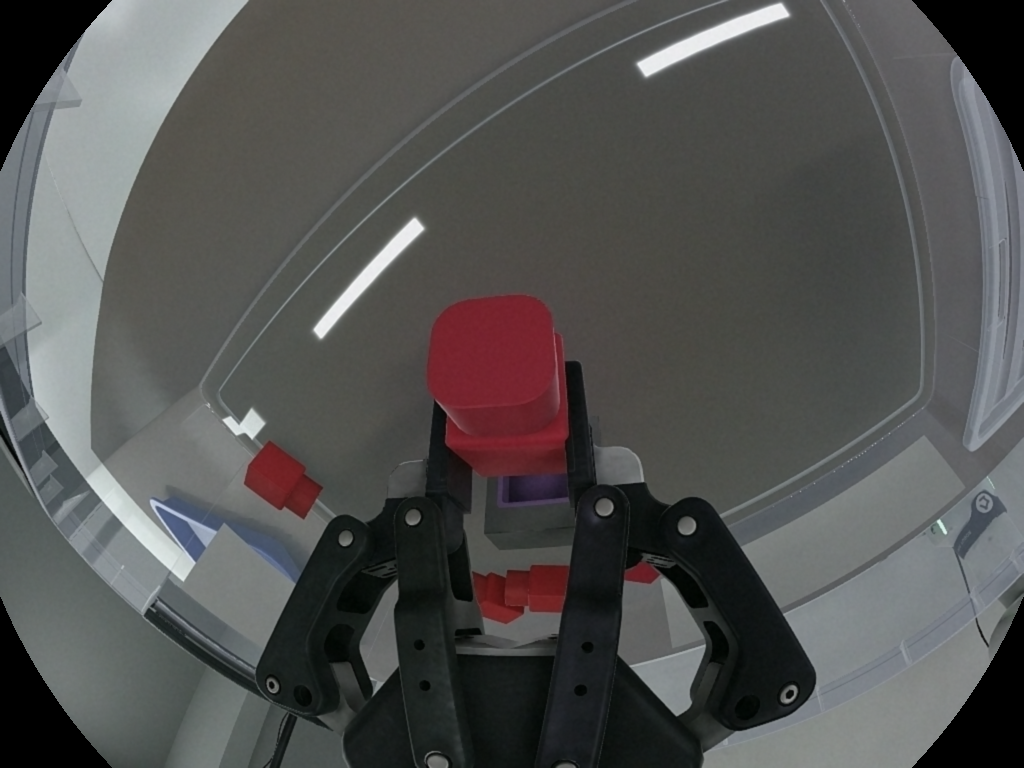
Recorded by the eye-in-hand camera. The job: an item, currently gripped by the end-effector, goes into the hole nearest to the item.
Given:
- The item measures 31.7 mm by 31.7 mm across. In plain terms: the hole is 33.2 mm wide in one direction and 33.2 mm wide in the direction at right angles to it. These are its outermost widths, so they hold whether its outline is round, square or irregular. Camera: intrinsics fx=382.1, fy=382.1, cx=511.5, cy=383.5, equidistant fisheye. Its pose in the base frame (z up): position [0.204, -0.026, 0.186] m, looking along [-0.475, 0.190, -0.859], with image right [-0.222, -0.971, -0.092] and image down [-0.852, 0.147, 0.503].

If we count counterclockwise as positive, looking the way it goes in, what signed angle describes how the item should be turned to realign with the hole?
2°

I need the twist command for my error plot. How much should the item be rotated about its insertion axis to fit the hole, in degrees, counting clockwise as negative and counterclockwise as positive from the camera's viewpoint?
2°

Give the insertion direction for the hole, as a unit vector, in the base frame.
[-0.95, 0.00, -0.32]

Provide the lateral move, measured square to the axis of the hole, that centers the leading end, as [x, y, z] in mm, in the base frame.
[3.4, 3.3, -9.9]

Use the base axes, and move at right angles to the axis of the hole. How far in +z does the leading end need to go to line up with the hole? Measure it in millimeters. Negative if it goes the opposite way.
-9.9

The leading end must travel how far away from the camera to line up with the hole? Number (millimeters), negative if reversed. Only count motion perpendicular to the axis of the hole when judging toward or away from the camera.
11.0

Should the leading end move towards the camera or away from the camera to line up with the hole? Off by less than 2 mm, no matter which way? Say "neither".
Away

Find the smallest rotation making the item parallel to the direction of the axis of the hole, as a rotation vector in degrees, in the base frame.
[-2, 16, 4]

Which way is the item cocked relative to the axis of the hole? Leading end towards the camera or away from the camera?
Away
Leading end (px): (523, 431)
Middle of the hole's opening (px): (537, 467)
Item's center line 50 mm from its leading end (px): (495, 363)
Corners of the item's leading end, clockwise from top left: (480, 393), (565, 387), (571, 473), (478, 477)
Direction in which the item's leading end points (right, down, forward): [0.16, 0.43, 0.89]
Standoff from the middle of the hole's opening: 45.9 mm
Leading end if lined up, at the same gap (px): (514, 409)
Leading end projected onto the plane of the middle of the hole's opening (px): (545, 487)
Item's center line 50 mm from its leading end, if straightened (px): (480, 323)
